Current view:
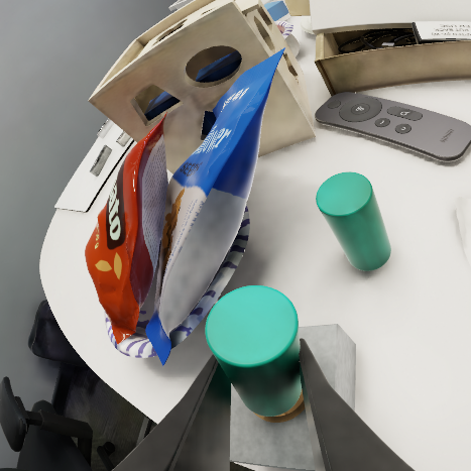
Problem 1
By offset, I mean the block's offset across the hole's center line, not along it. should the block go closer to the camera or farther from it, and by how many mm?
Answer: farther from the camera, 1 mm
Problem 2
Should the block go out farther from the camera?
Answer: Yes
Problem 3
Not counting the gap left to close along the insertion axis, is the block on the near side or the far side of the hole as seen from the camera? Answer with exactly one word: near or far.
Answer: near
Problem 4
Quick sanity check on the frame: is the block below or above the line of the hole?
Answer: Below
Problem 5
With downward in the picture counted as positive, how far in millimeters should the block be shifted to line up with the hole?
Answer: -3 mm
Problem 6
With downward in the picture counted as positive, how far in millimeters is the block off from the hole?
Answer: +3 mm
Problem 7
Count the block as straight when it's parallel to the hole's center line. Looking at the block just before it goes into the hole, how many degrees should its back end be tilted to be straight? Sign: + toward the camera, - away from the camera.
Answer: -16°
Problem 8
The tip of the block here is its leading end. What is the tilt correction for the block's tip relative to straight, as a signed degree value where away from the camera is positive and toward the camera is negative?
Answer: -16°
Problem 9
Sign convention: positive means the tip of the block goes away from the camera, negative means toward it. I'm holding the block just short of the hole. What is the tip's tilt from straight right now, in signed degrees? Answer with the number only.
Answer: 16
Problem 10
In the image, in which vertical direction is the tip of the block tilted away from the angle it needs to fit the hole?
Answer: Down
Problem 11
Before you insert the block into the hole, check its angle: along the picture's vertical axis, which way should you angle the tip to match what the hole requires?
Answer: Up
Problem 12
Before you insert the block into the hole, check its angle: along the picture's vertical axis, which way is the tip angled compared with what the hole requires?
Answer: Down
